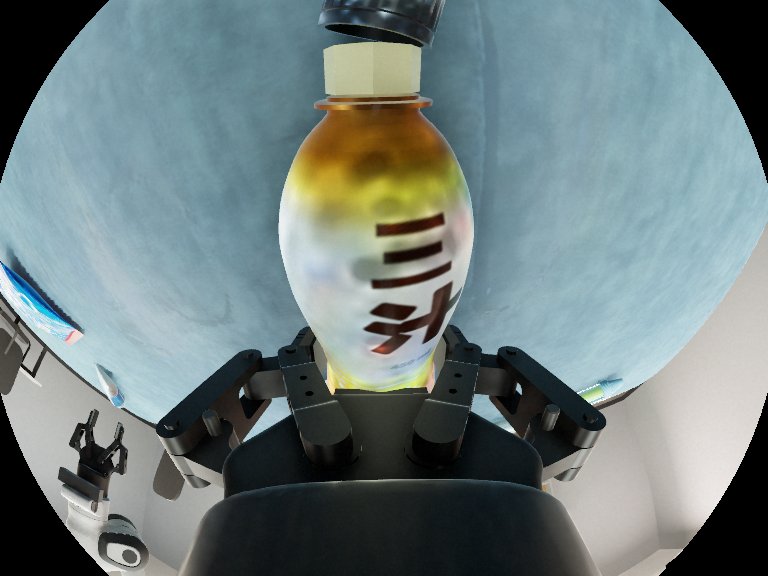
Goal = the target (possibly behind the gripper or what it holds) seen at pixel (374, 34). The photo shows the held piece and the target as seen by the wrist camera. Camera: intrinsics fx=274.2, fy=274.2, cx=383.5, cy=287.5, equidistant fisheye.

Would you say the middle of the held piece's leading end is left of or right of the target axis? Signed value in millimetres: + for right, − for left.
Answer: 0
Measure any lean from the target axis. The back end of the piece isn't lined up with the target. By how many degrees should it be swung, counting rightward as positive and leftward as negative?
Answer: -14°
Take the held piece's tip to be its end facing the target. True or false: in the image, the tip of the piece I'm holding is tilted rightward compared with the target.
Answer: False
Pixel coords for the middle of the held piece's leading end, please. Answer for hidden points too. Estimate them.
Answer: (372, 46)
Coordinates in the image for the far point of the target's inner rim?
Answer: (373, 39)
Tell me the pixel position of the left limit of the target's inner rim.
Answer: (324, 27)
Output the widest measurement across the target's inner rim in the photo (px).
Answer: 100 px
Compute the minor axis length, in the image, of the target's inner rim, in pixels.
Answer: 12 px
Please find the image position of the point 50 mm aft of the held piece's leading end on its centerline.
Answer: (375, 205)
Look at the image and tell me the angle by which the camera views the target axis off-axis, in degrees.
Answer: 82°
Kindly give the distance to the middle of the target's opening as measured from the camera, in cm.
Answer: 8.3 cm
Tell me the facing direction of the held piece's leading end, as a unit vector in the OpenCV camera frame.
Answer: [0.00, -0.71, -0.70]
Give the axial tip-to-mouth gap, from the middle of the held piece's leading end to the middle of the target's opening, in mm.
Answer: 4 mm
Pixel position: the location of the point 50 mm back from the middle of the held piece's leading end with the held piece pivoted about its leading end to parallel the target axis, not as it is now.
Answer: (338, 203)
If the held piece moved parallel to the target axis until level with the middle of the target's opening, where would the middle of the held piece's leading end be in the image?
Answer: (375, 33)
